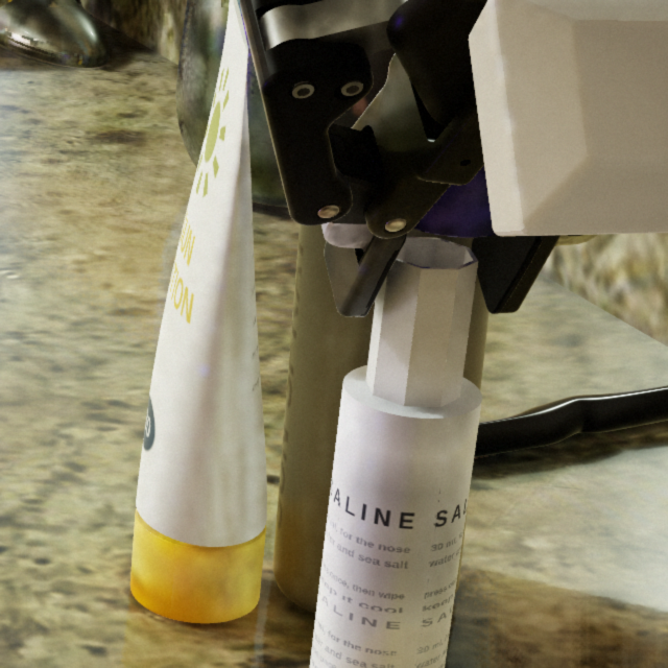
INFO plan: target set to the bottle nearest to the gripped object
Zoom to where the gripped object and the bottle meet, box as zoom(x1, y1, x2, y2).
zoom(320, 80, 560, 320)
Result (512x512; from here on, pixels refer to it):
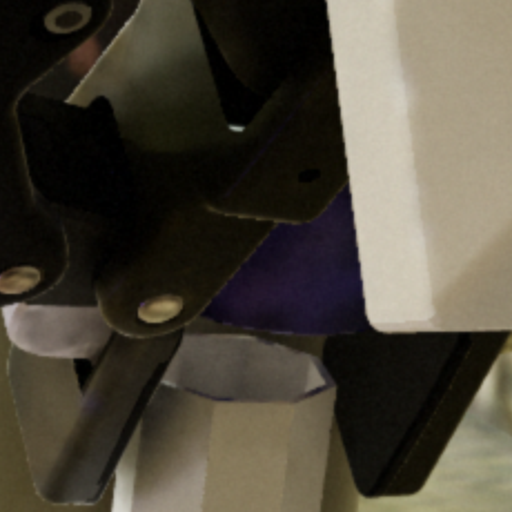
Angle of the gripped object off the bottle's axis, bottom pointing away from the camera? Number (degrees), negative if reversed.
3.6
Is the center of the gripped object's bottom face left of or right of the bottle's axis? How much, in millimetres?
Right, 1.6 mm
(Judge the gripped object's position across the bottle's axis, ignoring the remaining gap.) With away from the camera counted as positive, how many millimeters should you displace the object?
1.2 mm
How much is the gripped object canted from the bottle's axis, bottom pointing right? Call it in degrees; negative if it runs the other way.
-2.7
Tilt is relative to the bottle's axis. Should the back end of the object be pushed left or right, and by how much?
Left, 2.7°
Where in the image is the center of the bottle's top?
x=233, y=367
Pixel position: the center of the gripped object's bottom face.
x=260, y=272
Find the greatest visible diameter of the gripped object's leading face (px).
311 px
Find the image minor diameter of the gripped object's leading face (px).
117 px
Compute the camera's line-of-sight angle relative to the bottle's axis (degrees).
70.5°
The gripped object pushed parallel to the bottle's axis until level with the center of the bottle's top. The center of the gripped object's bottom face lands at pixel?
x=247, y=373
